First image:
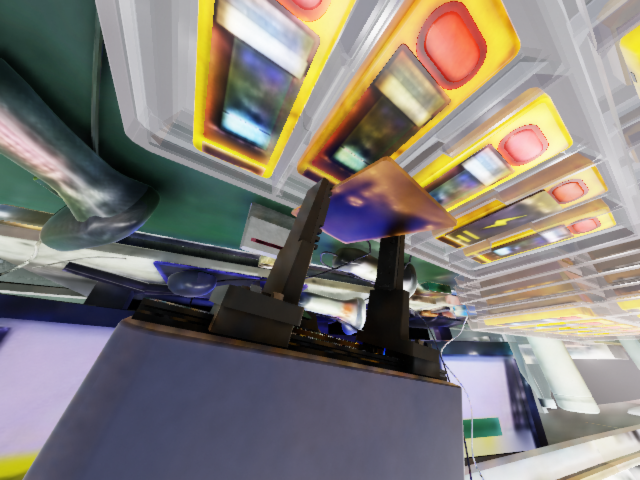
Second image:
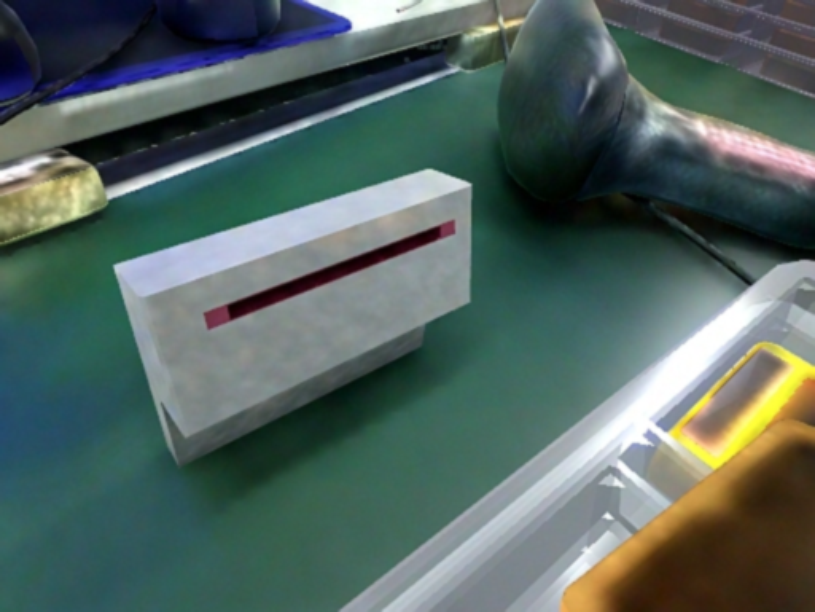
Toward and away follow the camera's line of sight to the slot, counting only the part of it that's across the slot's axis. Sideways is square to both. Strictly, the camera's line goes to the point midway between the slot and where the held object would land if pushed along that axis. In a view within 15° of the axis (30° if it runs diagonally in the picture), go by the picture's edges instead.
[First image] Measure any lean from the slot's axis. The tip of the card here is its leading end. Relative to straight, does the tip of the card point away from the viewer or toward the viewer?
away
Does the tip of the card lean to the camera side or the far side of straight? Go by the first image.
It leans to the far side, by 4°.
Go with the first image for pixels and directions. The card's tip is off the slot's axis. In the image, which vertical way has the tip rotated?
Up
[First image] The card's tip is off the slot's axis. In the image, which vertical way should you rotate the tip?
Down
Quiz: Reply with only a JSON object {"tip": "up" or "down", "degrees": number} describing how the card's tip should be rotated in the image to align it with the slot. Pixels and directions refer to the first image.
{"tip": "down", "degrees": 4}
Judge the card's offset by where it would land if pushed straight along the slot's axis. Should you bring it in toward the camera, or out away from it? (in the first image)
In toward the camera
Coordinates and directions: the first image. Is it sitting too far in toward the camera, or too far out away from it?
Too far out away from it
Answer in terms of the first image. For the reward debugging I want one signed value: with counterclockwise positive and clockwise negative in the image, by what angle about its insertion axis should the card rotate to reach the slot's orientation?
7°
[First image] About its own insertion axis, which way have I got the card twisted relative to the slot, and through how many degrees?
Clockwise, through 7 degrees.
